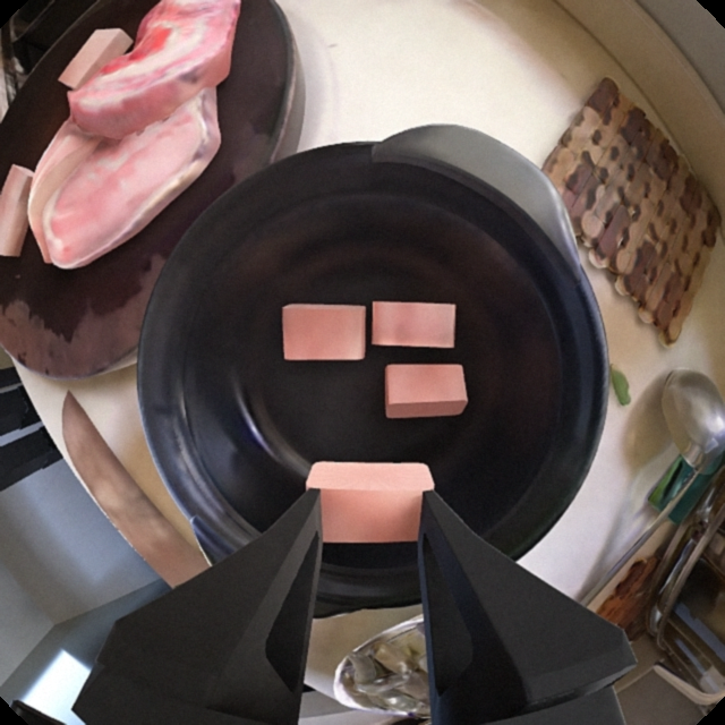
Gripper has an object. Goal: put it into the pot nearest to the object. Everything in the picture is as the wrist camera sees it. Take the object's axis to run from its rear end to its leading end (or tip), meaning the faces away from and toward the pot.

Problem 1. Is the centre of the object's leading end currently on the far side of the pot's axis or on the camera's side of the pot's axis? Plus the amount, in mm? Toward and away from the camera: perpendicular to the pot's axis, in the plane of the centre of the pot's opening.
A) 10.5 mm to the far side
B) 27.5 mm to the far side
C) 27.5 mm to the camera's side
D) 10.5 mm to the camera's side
B

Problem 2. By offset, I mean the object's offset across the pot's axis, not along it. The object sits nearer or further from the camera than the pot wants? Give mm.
Further, 27.5 mm.

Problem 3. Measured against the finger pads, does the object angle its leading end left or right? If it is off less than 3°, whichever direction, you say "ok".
ok

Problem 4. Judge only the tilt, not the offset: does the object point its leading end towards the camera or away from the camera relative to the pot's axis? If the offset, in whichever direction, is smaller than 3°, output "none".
none

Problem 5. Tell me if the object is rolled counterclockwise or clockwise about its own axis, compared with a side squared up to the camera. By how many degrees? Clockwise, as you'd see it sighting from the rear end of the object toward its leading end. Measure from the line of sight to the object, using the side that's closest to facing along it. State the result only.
1° counterclockwise

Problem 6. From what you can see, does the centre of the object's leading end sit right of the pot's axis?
Yes

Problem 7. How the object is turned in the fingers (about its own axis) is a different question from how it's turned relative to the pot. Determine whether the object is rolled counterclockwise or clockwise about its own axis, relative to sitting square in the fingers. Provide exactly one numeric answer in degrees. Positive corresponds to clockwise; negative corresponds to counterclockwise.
-1
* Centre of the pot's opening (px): (363, 414)
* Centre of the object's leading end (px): (370, 488)
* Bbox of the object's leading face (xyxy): [315, 461, 425, 511]
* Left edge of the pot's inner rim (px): (142, 394)
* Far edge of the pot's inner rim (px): (354, 595)
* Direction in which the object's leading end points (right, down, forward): [0.03, -0.14, 0.99]
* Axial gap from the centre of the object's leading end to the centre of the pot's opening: 0.9 mm
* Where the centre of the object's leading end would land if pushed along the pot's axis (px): (370, 487)
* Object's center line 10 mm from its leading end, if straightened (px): (369, 503)
